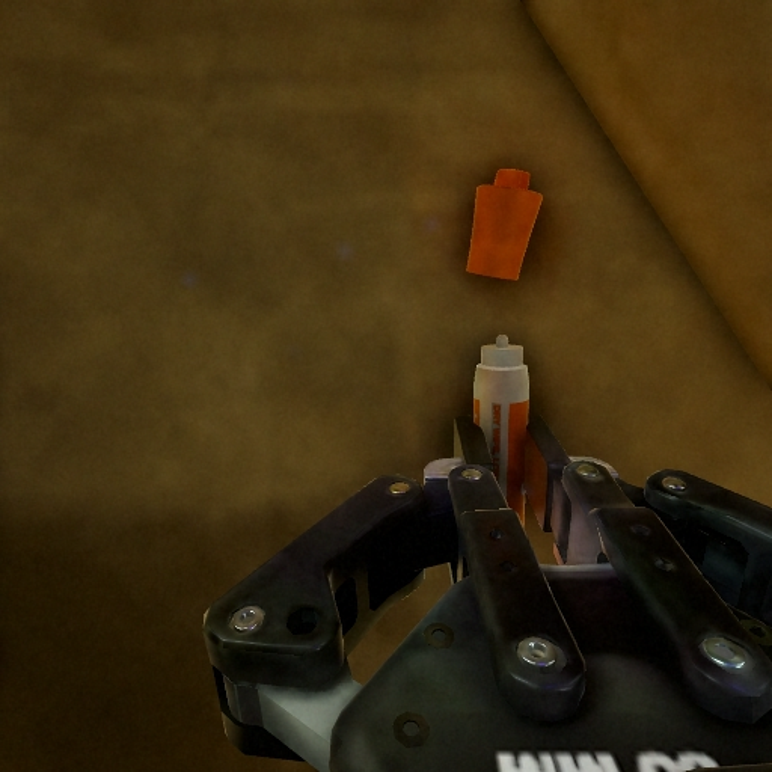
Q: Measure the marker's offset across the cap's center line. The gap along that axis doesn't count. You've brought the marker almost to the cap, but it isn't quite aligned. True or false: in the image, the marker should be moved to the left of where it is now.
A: True
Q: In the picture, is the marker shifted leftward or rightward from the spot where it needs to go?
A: It's shifted rightward.
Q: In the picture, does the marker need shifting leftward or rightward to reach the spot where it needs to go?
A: It needs shifting leftward.
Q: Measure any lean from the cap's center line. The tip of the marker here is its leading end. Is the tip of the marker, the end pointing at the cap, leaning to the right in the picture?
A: No
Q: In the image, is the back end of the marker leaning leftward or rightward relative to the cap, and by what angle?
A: Rightward, 11°
